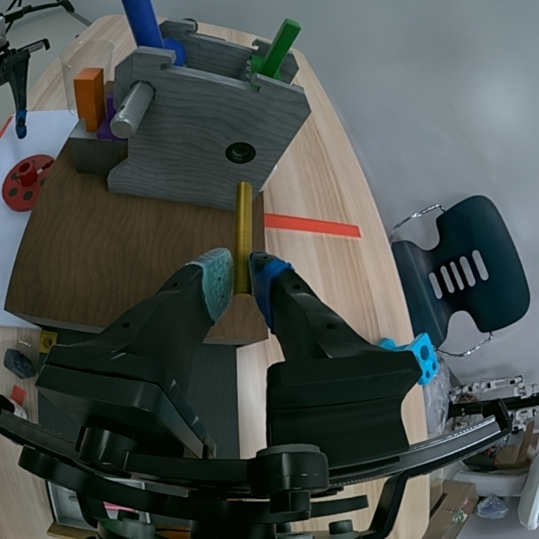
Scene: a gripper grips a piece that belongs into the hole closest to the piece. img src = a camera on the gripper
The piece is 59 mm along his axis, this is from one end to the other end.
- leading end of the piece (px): (244, 186)
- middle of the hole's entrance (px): (240, 153)
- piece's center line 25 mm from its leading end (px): (243, 226)
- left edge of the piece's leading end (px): (236, 185)
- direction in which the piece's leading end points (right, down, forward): [-0.03, -0.93, 0.38]
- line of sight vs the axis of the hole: 43 degrees
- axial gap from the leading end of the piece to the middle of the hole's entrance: 26 mm
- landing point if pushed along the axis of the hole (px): (245, 153)
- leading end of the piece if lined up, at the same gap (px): (238, 186)
